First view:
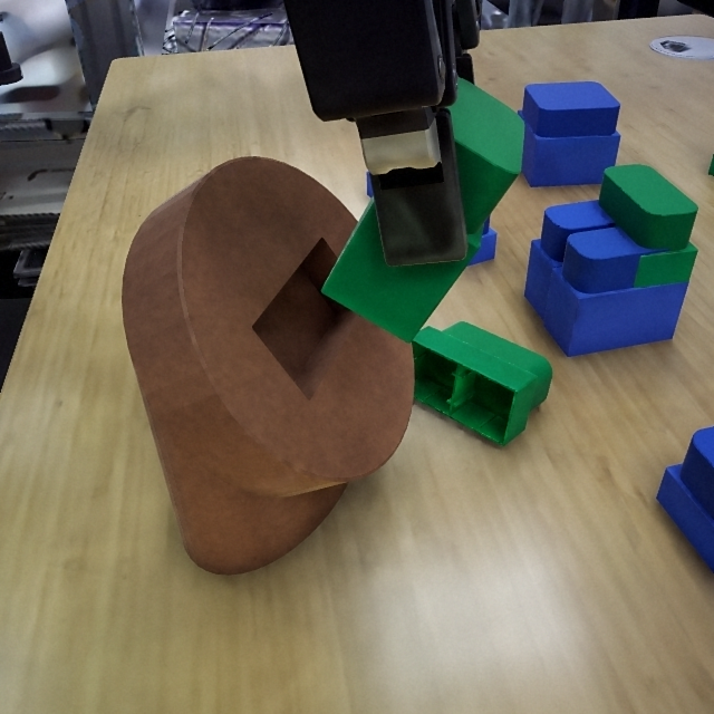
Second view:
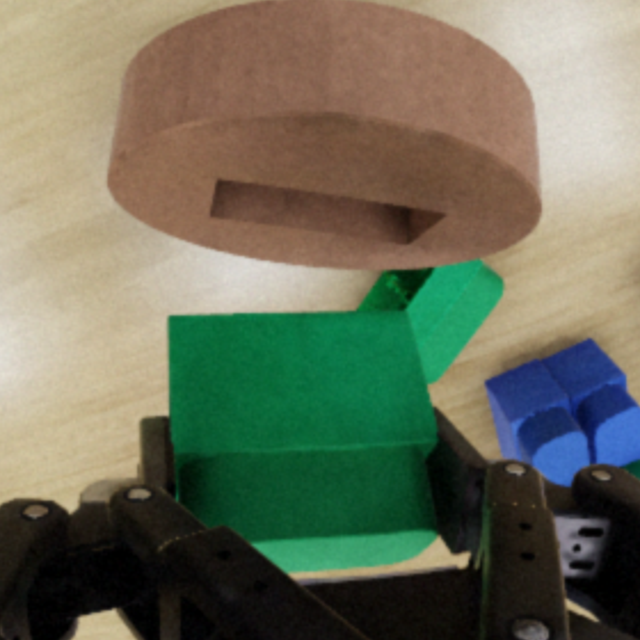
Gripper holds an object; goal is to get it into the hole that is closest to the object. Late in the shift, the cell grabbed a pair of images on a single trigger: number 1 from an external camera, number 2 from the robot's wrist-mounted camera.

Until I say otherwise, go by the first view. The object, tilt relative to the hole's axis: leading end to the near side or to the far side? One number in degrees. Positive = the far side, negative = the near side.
2

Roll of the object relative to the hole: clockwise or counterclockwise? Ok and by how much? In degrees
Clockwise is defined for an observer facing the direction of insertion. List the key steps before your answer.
Across its leading end, its midline runs from (344, 247) to (424, 295)
Matched to the hole, that would run from (344, 247) to (424, 296)
So it's rolled about 2° counterclockwise
Answer: counterclockwise, 2°

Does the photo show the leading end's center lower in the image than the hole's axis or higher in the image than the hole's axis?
higher

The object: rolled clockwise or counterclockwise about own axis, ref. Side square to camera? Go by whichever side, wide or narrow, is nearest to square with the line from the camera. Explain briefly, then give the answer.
Across its leading end, its midline runs from (344, 247) to (424, 295)
Square to the camera, that would run from (345, 246) to (423, 297)
So it's rolled about 5° counterclockwise
Answer: counterclockwise

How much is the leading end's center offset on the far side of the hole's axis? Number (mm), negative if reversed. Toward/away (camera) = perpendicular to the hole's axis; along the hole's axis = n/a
-11.3

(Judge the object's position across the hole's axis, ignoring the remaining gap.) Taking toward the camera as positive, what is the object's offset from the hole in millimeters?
11.3 mm

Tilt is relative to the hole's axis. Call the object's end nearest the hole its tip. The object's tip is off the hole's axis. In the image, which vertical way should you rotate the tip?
Up

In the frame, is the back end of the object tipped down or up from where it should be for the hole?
up
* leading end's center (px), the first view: (384, 271)
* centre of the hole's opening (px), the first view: (316, 313)
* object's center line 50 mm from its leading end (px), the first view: (467, 144)
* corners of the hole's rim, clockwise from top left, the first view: (322, 236), (368, 302), (309, 401), (251, 327)
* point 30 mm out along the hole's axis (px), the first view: (378, 285)
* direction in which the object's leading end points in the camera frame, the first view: [-0.46, 0.68, 0.57]
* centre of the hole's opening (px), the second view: (323, 214)
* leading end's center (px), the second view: (284, 346)
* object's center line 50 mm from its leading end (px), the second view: (306, 523)
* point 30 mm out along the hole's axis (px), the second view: (315, 314)
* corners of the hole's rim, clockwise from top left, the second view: (216, 178), (448, 214), (407, 245), (208, 217)
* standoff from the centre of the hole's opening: 41.2 mm
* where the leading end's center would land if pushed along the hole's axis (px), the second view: (296, 202)
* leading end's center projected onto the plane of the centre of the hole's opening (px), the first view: (295, 312)

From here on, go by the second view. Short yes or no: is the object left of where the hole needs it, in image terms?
Yes

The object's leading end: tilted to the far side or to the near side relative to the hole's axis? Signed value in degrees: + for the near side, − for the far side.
-26
